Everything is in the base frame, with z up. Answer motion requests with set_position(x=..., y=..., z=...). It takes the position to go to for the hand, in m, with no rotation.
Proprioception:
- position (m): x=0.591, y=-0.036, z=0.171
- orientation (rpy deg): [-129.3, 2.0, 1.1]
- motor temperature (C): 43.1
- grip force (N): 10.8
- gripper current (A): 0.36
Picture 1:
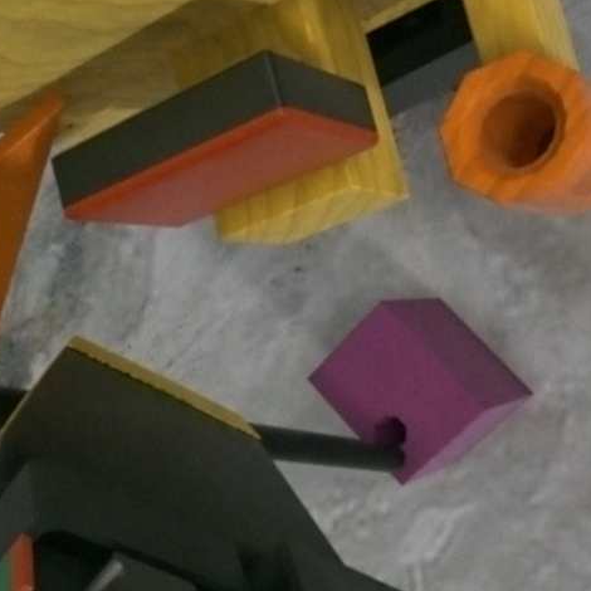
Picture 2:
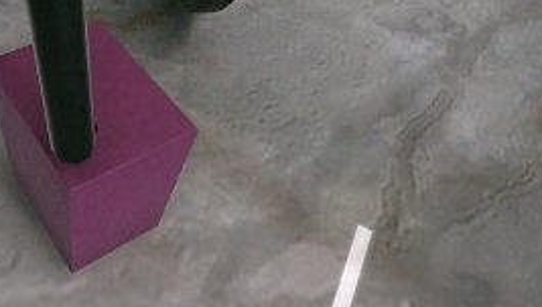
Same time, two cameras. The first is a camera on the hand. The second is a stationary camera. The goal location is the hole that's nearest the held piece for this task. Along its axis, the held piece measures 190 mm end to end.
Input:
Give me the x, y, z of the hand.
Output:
x=0.591, y=-0.036, z=0.171

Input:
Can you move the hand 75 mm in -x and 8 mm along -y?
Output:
set_position(x=0.516, y=-0.044, z=0.171)

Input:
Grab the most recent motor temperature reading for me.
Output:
43.1 C
